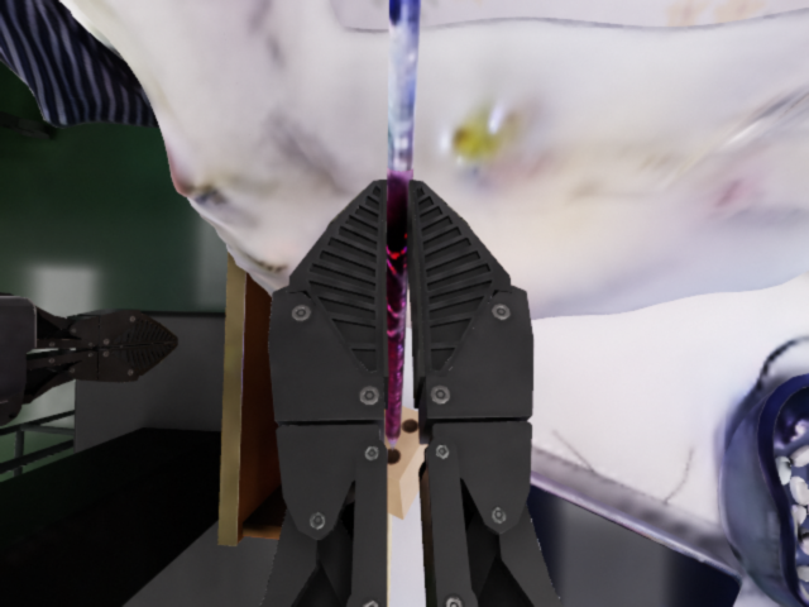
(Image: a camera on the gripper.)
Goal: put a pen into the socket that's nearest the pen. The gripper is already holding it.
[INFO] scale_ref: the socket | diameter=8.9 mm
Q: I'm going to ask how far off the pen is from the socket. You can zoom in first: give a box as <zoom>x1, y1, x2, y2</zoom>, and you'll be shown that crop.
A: <zoom>350, 390, 480, 520</zoom>
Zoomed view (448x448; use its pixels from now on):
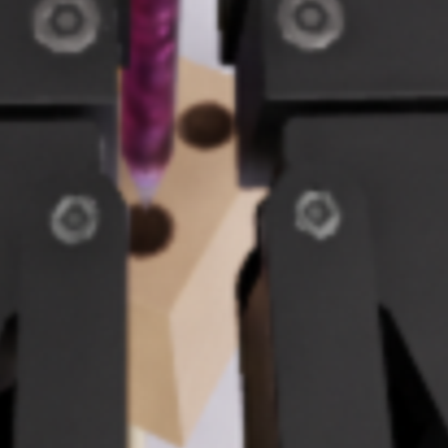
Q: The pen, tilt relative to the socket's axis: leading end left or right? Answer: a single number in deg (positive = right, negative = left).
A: -5
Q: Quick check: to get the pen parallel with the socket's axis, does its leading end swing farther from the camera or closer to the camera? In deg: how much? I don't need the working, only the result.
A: Closer, 3°
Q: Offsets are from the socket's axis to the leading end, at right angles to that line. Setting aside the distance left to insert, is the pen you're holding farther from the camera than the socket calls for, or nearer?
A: Farther
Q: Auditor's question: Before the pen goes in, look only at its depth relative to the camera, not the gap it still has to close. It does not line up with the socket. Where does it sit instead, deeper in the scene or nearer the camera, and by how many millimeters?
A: Deeper in the scene, 3 mm
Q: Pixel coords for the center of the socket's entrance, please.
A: (142, 229)
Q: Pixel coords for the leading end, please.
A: (146, 206)
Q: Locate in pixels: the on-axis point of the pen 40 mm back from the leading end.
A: (150, 37)
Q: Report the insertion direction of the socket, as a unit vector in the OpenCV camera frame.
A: [0.05, 0.82, 0.56]
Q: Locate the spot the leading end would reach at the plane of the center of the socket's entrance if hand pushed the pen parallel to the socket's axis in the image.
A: (146, 215)
